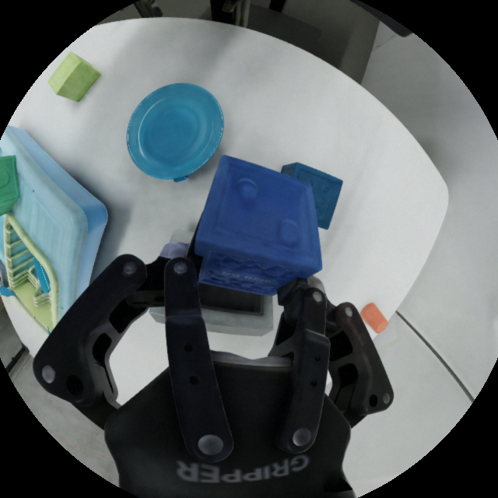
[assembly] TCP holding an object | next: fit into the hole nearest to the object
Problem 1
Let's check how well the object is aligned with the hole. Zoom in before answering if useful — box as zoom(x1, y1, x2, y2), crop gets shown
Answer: zoom(140, 120, 340, 320)
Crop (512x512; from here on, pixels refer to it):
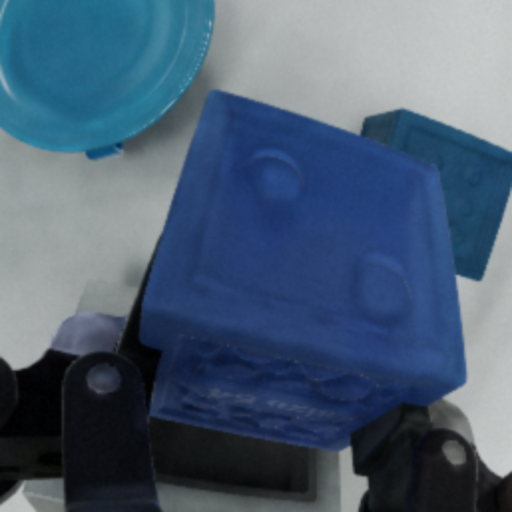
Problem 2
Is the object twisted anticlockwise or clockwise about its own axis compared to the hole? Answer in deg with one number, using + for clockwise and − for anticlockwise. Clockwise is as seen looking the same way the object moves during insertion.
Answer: +1
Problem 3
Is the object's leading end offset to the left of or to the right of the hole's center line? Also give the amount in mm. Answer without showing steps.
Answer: 0.9 mm left
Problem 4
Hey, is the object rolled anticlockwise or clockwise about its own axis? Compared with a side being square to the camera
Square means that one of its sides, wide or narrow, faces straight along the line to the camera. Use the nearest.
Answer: Anticlockwise
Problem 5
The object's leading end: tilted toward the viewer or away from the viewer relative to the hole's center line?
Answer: Away
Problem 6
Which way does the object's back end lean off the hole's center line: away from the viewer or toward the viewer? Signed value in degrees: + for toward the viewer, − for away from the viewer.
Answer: +8
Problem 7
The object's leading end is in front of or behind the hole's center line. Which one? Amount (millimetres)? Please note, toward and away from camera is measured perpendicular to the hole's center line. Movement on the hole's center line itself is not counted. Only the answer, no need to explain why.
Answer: 0.7 mm in front
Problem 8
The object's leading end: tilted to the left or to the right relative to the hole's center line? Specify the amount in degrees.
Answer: 6° left
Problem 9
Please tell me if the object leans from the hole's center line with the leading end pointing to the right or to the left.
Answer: Left
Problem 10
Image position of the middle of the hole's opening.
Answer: (230, 406)
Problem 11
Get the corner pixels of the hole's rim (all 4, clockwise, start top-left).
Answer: (163, 327), (307, 352), (308, 493), (136, 471)
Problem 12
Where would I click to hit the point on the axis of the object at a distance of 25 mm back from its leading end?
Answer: (281, 292)
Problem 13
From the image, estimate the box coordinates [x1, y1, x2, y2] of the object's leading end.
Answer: [131, 236, 345, 453]
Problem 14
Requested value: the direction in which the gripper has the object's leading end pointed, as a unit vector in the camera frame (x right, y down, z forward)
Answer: [-0.31, 0.43, 0.85]
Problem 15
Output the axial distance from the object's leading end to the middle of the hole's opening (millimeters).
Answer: 40.4
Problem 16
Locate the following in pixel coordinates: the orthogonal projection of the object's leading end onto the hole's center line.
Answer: (256, 338)
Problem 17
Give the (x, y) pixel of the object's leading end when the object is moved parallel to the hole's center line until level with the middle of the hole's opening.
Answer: (227, 407)
